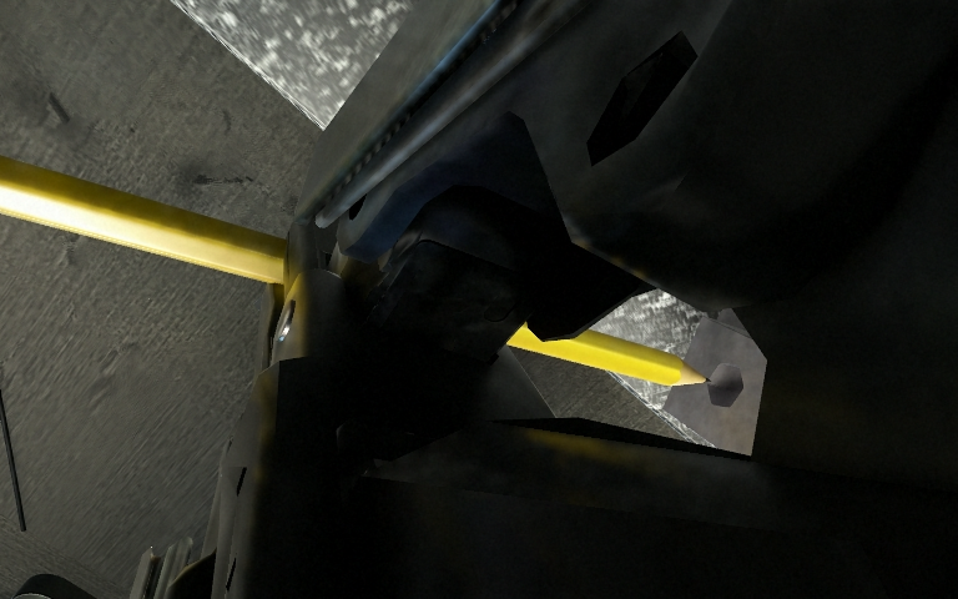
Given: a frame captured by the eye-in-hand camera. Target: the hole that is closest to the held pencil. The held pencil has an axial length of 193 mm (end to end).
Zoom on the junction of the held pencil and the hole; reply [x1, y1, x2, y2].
[640, 320, 830, 510]
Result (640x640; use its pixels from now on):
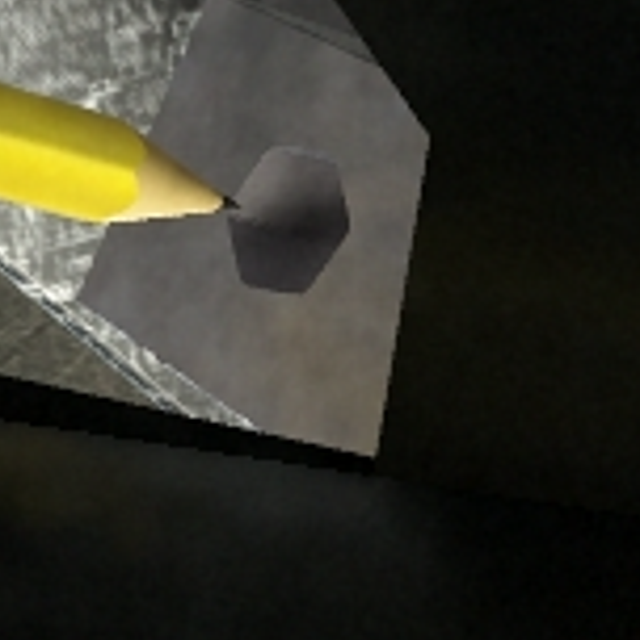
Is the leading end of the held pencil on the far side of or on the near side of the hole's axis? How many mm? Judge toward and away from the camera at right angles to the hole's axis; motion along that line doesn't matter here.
Far side, 3 mm
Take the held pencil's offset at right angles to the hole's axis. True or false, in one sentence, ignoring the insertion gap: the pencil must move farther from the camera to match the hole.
False, it must not move farther from the camera.
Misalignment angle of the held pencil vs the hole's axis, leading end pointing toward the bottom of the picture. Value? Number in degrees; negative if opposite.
-1
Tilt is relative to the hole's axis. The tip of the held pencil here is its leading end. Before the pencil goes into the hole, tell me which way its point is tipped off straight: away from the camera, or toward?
Away
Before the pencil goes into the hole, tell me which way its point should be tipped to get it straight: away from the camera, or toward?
Toward
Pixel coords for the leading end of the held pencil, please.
[240, 207]
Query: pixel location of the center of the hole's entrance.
[286, 219]
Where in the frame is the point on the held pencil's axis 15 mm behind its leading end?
[101, 169]
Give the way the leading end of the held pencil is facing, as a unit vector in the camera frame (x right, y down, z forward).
[0.82, 0.24, 0.52]
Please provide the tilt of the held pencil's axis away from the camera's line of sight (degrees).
40°
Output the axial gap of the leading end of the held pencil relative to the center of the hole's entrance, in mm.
2 mm
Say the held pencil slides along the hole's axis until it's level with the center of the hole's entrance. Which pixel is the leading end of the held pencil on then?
[256, 212]
